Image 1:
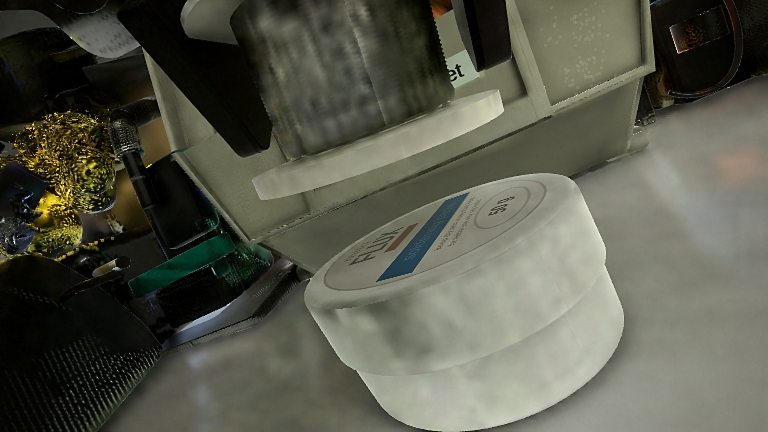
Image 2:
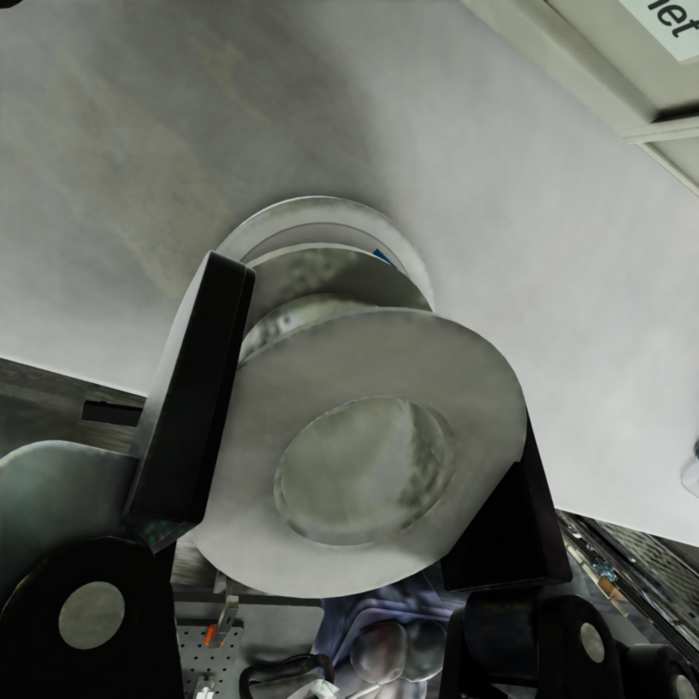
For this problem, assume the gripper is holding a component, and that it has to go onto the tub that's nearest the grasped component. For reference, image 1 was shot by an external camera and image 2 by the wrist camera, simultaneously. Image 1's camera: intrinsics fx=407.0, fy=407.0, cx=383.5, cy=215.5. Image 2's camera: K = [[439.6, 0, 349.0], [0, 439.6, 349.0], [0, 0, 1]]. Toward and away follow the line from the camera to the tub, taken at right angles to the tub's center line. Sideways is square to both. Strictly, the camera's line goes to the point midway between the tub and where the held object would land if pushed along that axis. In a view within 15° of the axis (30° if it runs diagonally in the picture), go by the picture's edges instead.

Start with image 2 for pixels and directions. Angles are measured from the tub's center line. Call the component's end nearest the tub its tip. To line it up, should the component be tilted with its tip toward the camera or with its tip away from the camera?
Tilt it 7° with its tip away from the camera.
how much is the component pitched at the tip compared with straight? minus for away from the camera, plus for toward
+7°
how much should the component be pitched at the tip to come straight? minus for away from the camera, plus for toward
-7°
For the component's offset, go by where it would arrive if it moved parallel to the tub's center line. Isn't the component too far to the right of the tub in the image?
No
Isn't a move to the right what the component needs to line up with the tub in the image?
Yes
